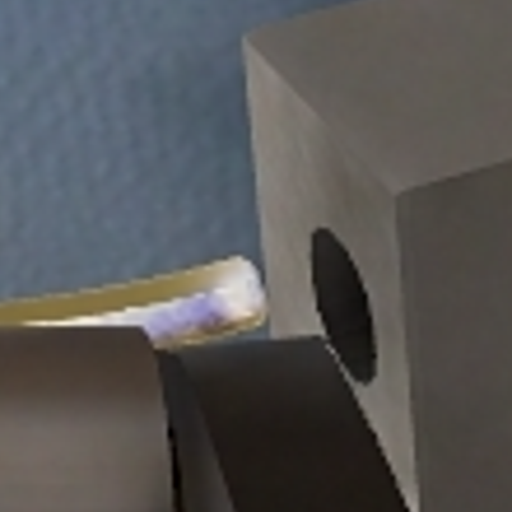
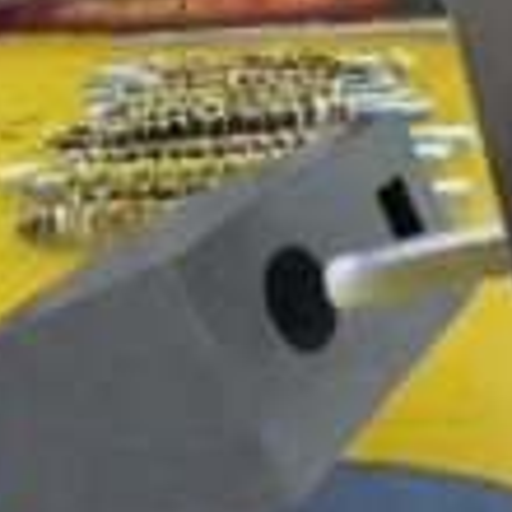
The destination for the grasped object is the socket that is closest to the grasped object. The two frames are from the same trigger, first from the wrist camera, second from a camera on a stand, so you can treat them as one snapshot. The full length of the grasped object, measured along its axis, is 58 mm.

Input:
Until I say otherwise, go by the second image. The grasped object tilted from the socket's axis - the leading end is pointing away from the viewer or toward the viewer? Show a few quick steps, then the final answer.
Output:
Leading end at x=334, y=285
10 mm back along its center line: x=471, y=258
If it were straight, that would be at x=472, y=237
The difference has a component of 6.5 px toward the viewer
At about 7.42 px/mm, that's 6.5 / 7.42 = 0.9 mm
Its back end leans asin(0.9 / 10) = 5° that way, so its leading end points away from the viewer
Final answer: Away

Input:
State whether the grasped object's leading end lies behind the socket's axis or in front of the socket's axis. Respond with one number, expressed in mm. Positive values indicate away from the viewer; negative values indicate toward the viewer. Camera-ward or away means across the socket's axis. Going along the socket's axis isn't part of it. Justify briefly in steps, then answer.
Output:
The second image: leading end at x=334, y=285, socket at x=302, y=299
The first image: leading end at x=261, y=290, socket at x=342, y=305
Let g be the gap along the axis, d the offset away from the second image's camera, and s the offset downward in the second image
s ≈ -0.1 mm
In the second image it looks 2.1 mm out along the axis: 0.83 g + 0.55 d = 2.1
In the first image it looks -1.7 mm across the axis (down is positive): 0.66 d - 0.76 s = -1.7
Solving: g = 4.3 mm, d = -2.7 mm
Final answer: -2.7

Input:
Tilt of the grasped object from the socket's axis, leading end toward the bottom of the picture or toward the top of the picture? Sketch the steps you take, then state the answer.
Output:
Leading end at x=334, y=285
10 mm back along its center line: x=471, y=258
If it were straight, that would be at x=472, y=237
The difference has a component of 19.1 px toward the bottom of the picture
At about 17.24 px/mm, that's 19.1 / 17.24 = 1.1 mm
Its back end leans asin(1.1 / 10) = 6° that way, so its leading end points toward the top of the picture
Final answer: Up
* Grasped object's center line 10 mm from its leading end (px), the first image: x=63, y=316
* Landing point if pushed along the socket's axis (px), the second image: x=278, y=305
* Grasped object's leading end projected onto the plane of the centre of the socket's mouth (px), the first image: x=345, y=266
